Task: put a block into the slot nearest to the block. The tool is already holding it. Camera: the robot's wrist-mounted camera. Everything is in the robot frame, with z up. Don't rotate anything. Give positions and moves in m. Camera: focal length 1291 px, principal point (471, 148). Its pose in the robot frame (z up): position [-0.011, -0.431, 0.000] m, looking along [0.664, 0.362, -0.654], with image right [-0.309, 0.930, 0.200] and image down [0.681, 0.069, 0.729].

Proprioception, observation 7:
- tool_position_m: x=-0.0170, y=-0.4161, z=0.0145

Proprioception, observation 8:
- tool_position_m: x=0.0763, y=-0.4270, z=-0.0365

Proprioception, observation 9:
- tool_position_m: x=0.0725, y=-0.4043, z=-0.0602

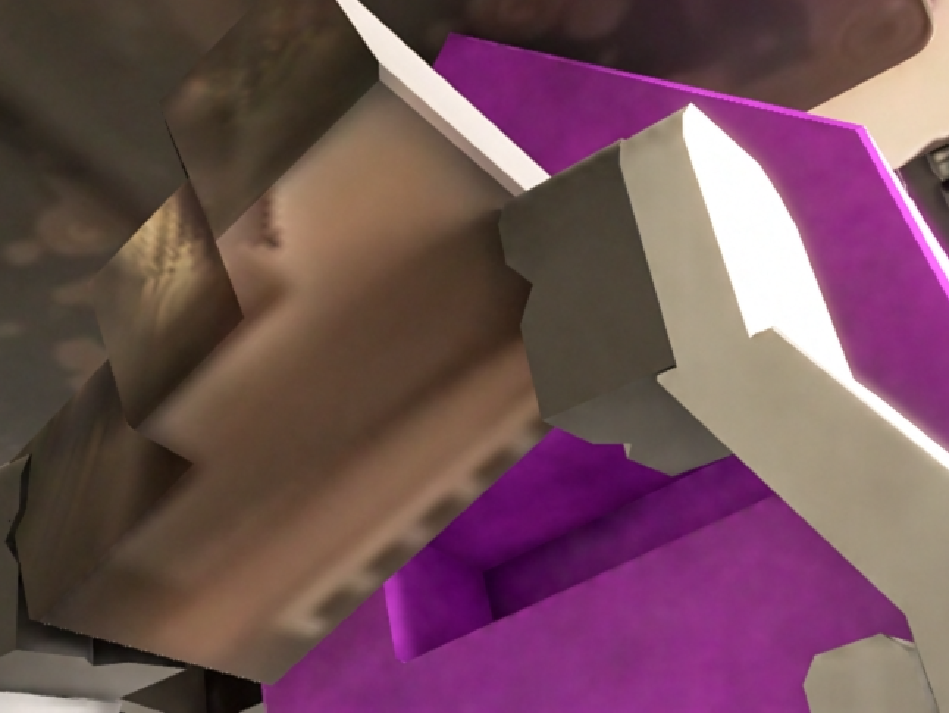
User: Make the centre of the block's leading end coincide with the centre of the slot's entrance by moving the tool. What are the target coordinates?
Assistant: x=0.0872, y=-0.3831, z=-0.0626
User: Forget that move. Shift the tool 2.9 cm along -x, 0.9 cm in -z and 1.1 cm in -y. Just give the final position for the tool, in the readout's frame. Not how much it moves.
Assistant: x=0.0435, y=-0.4153, z=-0.0692
